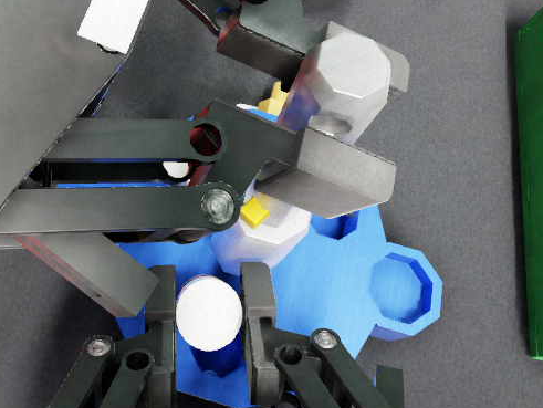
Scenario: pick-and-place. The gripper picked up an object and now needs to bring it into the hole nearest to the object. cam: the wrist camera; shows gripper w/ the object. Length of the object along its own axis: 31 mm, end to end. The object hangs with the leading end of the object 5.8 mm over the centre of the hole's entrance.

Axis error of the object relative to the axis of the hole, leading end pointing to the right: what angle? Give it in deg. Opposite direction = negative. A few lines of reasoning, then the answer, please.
Leading end at (204, 304)
30 mm back along its center line: (209, 313)
If it were straight, that would be at (212, 290)
The difference has a component of 2.9 px to the left
At about 3.7 px/mm, that's 2.9 / 3.7 = 0.8 mm
Its rear end leans asin(0.8 / 30) = 2° that way, so its leading end points to the right
Final answer: 2
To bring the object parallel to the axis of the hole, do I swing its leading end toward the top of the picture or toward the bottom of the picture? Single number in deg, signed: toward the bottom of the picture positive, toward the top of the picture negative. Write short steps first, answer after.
Leading end at (204, 304)
30 mm back along its center line: (209, 313)
If it were straight, that would be at (212, 290)
The difference has a component of 22.7 px toward the bottom of the picture
At about 3.94 px/mm, that's 22.7 / 3.94 = 5.8 mm
Its rear end leans asin(5.8 / 30) = 11° that way, so its leading end points toward the top of the picture
Final answer: 11
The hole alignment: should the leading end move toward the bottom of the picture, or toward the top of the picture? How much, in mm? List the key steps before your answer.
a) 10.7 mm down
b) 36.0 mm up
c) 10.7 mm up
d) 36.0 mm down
Leading end at (204, 304), hole at (221, 343)
Gap along the axis ≈ 5.8 mm
Pushed straight in, it lands at (203, 307)
Its miss has a component of 36.2 px toward the top of the picture
Scale that way ≈ 3.38 px/mm
Offset = 36.2 / 3.38 = 10.7 mm
Final answer: a
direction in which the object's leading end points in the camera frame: [-0.06, 0.29, 0.96]
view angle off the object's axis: 5 deg
